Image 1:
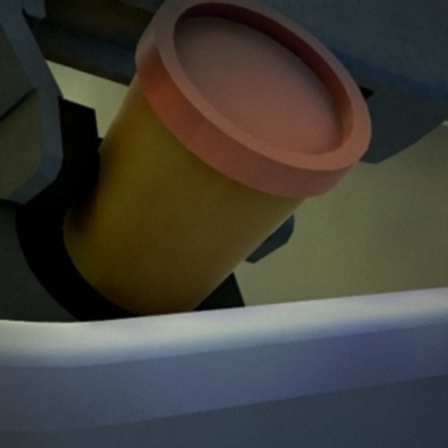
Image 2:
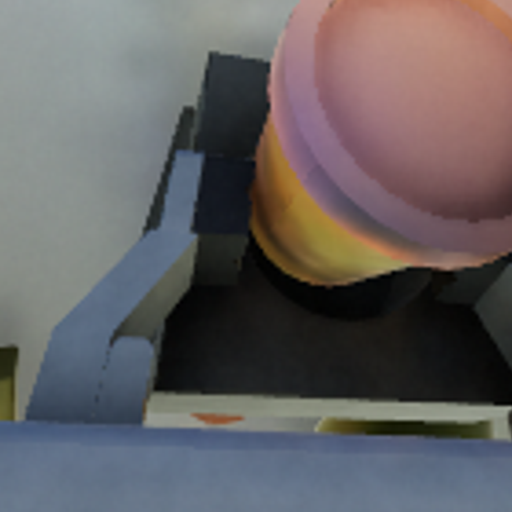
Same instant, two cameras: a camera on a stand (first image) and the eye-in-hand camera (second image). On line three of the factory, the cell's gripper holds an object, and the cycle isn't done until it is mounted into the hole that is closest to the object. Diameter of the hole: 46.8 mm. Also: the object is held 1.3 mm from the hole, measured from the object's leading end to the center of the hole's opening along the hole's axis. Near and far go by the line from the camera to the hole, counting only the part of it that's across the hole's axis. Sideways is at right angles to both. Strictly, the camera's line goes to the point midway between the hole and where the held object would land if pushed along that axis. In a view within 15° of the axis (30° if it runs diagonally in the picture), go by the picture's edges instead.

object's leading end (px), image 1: (135, 254)
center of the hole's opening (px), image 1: (112, 256)
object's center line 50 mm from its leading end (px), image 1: (253, 94)
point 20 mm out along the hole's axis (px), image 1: (161, 197)
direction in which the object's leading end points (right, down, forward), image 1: [-0.45, 0.64, 0.62]
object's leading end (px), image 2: (325, 199)
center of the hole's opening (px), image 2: (346, 202)
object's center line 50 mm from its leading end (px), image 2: (431, 92)
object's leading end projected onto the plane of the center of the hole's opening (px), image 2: (323, 201)
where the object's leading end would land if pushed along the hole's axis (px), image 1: (132, 258)

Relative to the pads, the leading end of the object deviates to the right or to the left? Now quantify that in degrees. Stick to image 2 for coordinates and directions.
left, 7°

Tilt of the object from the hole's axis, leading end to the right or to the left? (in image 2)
left

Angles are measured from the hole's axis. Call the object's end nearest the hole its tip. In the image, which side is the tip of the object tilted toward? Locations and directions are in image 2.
Left

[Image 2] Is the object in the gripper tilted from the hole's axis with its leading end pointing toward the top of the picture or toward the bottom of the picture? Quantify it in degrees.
up, 1°

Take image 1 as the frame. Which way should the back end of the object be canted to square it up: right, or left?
It should be canted right.
